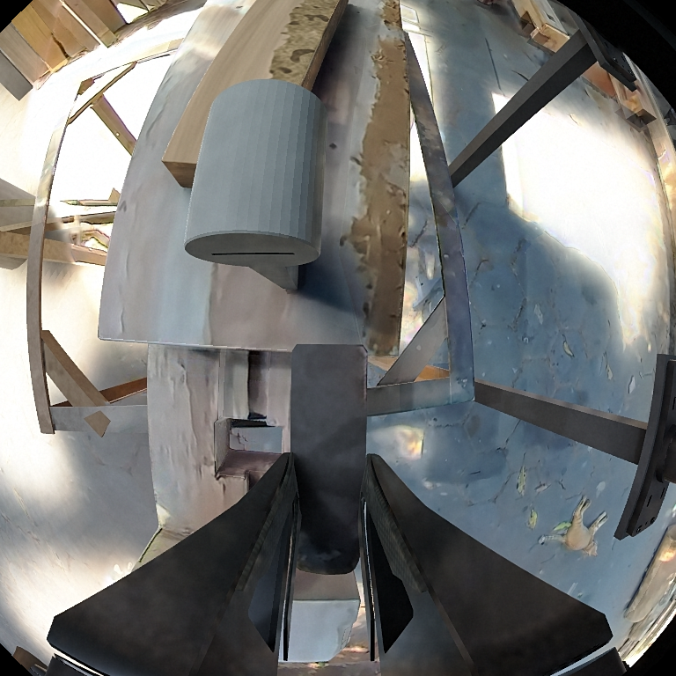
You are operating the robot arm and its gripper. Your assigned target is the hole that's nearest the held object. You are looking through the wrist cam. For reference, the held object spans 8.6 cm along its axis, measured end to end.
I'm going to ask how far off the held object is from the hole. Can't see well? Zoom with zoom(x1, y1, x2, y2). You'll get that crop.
zoom(60, 230, 450, 620)
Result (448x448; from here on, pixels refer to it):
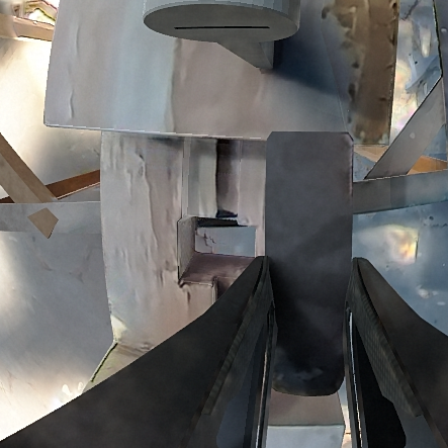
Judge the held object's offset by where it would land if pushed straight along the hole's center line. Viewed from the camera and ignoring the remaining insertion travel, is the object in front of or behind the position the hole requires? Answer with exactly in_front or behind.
behind
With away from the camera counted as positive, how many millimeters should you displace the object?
-5 mm
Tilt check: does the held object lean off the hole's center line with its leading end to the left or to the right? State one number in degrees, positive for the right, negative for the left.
-1
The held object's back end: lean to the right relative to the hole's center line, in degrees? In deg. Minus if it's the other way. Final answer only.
+1
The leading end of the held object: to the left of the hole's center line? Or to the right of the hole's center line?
Right
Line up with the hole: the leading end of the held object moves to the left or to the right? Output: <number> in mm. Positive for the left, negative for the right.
+24
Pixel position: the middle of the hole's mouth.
(220, 27)
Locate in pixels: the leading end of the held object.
(310, 131)
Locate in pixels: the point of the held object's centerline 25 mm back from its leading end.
(308, 225)
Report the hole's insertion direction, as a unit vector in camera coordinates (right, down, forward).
[0.03, -1.00, -0.01]
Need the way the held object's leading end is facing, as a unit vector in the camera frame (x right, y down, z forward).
[0.02, -1.00, -0.01]
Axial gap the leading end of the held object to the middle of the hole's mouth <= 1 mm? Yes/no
No
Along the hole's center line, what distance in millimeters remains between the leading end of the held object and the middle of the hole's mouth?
25 mm
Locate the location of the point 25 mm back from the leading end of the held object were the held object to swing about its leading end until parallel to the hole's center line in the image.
(307, 225)
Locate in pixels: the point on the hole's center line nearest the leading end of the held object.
(215, 129)
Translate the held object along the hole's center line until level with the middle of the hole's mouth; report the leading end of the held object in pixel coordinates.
(313, 35)
